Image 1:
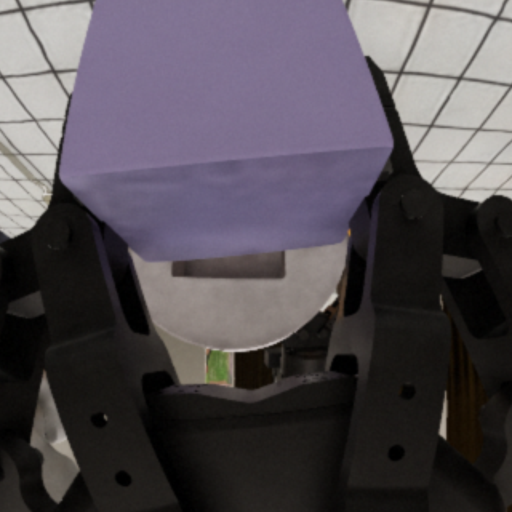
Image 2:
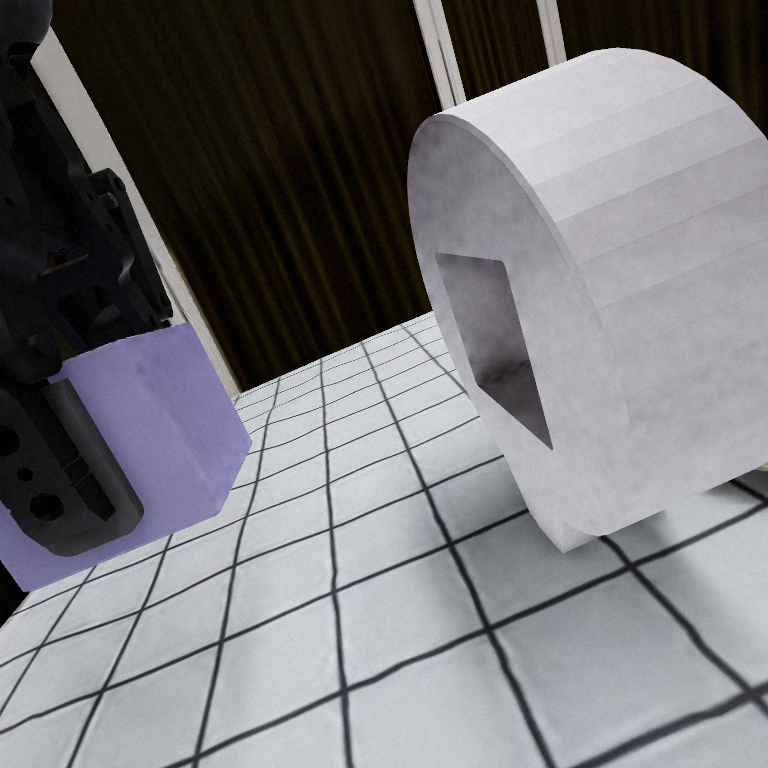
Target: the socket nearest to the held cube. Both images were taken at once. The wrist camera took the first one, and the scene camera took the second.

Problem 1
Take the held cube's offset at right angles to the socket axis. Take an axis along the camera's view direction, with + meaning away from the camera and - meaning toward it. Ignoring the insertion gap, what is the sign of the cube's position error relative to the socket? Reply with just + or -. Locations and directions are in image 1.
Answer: -
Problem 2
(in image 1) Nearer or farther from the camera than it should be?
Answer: nearer
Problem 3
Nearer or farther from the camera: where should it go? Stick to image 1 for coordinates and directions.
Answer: farther
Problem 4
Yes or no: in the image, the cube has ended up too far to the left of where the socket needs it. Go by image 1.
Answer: No
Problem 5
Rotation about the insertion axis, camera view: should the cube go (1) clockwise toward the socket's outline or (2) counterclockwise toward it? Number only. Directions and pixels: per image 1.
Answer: 1
